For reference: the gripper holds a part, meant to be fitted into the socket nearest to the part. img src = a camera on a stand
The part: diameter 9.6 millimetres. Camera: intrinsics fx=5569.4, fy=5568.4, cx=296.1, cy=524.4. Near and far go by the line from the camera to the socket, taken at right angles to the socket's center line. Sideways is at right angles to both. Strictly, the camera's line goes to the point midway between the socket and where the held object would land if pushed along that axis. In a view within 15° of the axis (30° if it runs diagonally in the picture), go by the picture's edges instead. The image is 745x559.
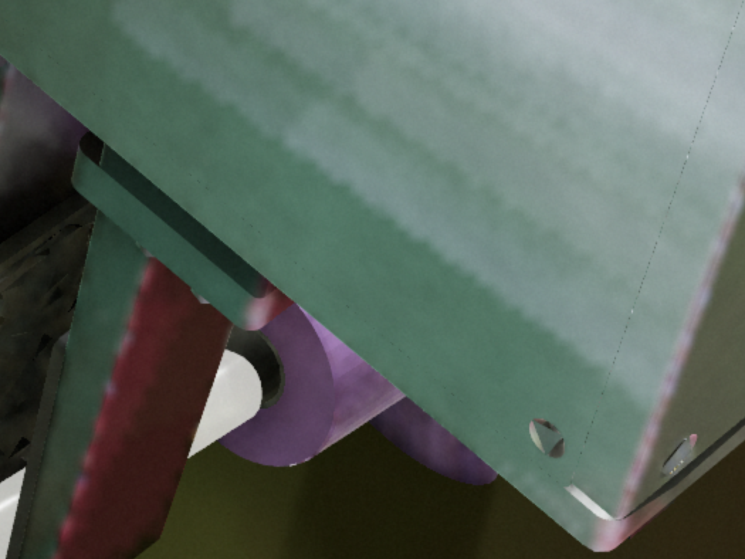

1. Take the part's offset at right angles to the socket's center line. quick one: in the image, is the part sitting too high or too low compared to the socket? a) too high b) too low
b
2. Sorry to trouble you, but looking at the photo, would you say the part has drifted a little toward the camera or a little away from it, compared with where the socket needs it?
away
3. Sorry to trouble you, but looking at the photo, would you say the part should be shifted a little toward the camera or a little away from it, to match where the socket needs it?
toward
